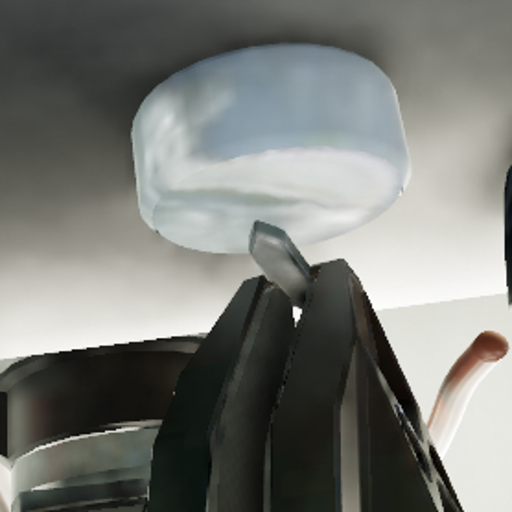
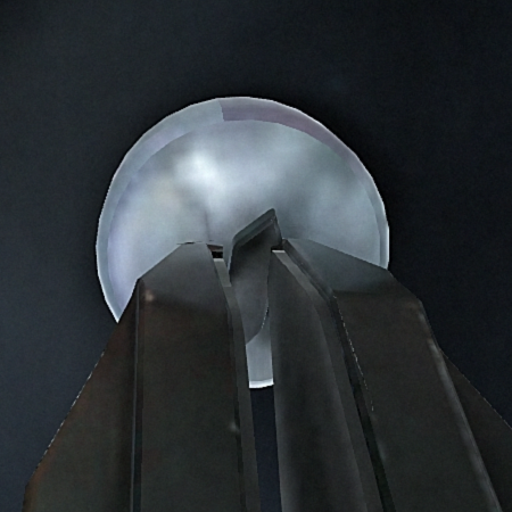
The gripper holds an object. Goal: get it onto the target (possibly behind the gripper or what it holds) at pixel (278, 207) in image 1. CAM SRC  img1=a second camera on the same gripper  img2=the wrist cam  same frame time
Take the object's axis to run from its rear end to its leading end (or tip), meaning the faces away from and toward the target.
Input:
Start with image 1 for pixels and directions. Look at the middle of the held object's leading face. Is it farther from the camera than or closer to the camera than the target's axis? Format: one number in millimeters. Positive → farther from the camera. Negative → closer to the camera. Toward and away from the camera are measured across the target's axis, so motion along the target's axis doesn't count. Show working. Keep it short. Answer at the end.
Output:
Image 1: leading end at (283, 261), target at (278, 207)
Image 2: leading end at (250, 277), target at (243, 255)
Let g be the gap along the axis, d the offset away from image 1's camera, and s the offset to the right in image 1
s ≈ -0.4 mm
In image 1 it looks 7.1 mm out along the axis: 0.92 g + 0.39 d = 7.1
In image 2 it looks 2.7 mm out along the axis: 0.27 g - 0.72 d - 0.64 s = 2.7
Solving: g = 7.9 mm, d = -0.4 mm
=> -0.4

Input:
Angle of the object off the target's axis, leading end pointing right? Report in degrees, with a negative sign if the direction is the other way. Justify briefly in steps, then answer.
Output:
Leading end at (283, 261)
10 mm back along its center line: (282, 328)
If it were straight, that would be at (294, 335)
The difference has a component of 10.5 px left
At about 7.96 px/mm, that's 10.5 / 7.96 = 1.3 mm
Its rear end leans asin(1.3 / 10) = 7° that way, so its leading end points right
=> 7

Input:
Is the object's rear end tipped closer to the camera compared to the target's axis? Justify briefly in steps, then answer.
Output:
If it were straight, the object would be seen about 71° from end-on
It's seen about 56° from end-on
Its rear end leans 71 - 56 = 15° closer to the camera, so its leading end points farther from the camera
=> yes
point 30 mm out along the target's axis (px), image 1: (313, 430)
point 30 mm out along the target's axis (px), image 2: (267, 340)
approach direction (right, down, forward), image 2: [0.03, -0.25, 0.97]
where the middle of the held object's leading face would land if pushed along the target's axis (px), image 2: (244, 259)
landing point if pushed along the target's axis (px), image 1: (274, 206)

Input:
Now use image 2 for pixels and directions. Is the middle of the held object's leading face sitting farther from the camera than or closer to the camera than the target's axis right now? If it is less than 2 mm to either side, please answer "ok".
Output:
ok
